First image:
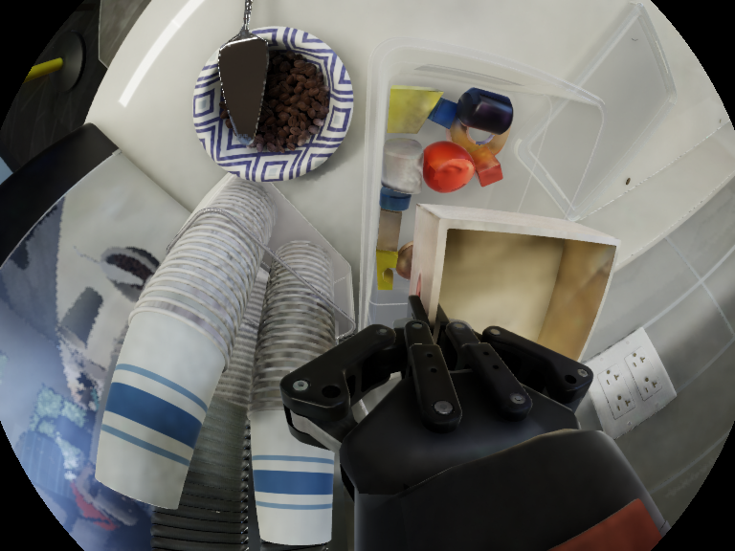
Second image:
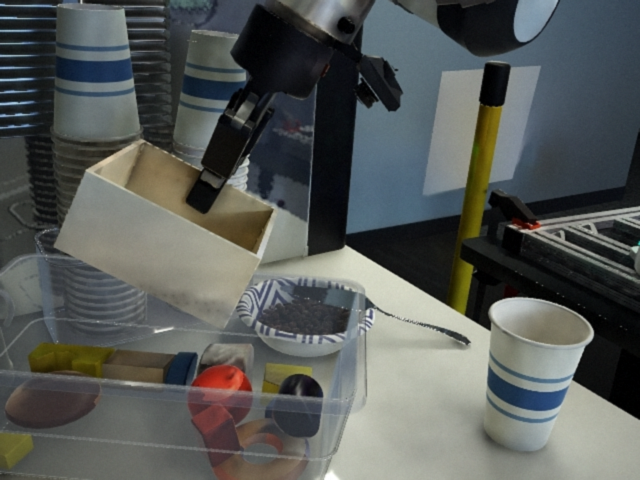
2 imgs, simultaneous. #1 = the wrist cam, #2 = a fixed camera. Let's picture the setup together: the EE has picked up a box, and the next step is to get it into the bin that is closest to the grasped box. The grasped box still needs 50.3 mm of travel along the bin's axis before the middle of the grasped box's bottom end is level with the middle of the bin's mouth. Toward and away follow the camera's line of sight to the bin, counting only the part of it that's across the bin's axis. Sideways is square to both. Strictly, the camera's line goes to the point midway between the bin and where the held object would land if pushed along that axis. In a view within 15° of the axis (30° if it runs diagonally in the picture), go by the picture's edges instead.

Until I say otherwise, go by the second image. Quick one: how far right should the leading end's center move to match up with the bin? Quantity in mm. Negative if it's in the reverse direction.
-0.8
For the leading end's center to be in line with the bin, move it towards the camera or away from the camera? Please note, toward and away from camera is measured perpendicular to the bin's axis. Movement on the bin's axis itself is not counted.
towards
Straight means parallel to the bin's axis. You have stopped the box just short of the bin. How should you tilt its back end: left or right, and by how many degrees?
Left, 24.3°
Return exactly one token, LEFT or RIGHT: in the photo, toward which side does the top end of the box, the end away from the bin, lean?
RIGHT
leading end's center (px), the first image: (489, 293)
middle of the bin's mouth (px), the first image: (472, 251)
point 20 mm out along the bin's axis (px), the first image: (480, 266)
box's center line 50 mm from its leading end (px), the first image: (519, 326)
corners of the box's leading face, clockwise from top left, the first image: (416, 203), (568, 220), (532, 353), (401, 361)
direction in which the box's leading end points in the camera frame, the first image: [-0.01, -0.37, 0.93]
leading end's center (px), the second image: (163, 258)
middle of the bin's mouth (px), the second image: (163, 315)
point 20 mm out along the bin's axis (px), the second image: (162, 293)
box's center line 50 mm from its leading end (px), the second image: (189, 204)
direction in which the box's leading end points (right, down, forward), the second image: [-0.47, 0.84, 0.28]
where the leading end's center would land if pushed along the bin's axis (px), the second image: (164, 314)
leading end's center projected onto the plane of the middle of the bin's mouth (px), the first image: (469, 251)
